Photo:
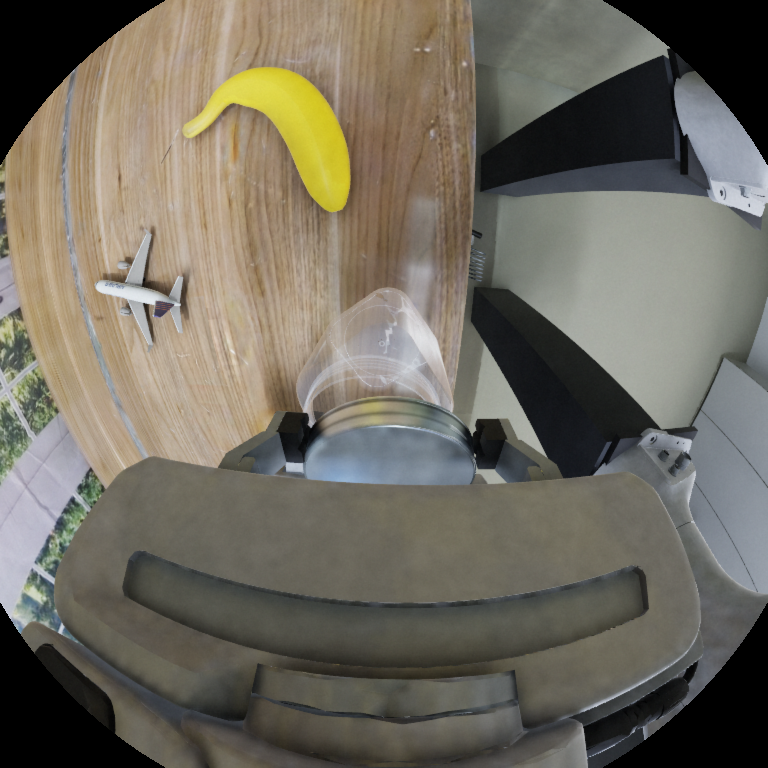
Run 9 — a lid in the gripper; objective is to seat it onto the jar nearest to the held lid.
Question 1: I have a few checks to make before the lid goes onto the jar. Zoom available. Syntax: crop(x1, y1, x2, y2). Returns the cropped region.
crop(280, 260, 550, 530)
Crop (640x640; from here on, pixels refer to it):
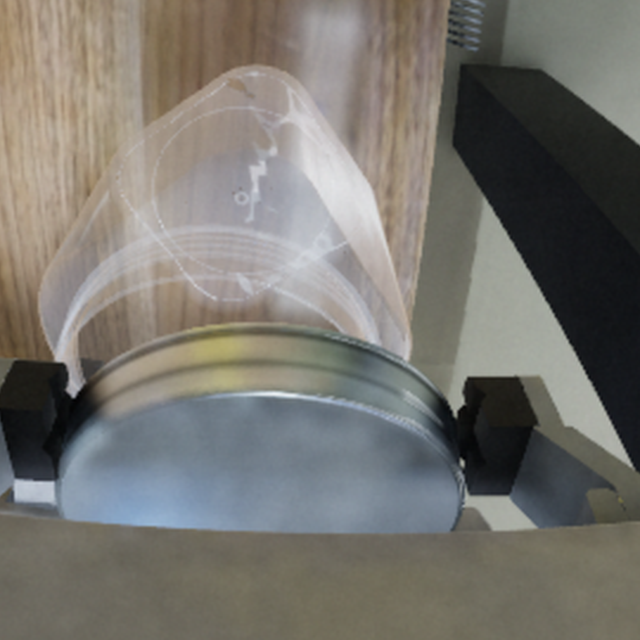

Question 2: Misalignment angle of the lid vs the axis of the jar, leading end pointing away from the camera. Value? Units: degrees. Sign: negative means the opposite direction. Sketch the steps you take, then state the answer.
Leading end at (260,464)
10 mm back along its center line: (259,503)
If it were straight, that would be at (258,498)
The difference has a component of 5.9 px farther from the camera
At about 3.32 px/mm, that's 5.9 / 3.32 = 1.8 mm
Its rear end leans asin(1.8 / 10) = 10° that way, so its leading end points closer to the camera
So: -10

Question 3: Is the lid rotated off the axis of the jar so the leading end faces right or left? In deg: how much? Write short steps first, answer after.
Leading end at (260,464)
10 mm back along its center line: (259,503)
If it were straight, that would be at (258,498)
The difference has a component of 1.6 px right
At about 4.95 px/mm, that's 1.6 / 4.95 = 0.3 mm
Its rear end leans asin(0.3 / 10) = 2° that way, so its leading end points left
So: left, 2 deg
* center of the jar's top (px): (213,420)
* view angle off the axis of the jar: 41 deg
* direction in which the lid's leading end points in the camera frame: [0.03, -0.66, 0.75]
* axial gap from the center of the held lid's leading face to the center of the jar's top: 13.2 mm
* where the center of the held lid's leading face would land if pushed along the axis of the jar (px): (262,423)
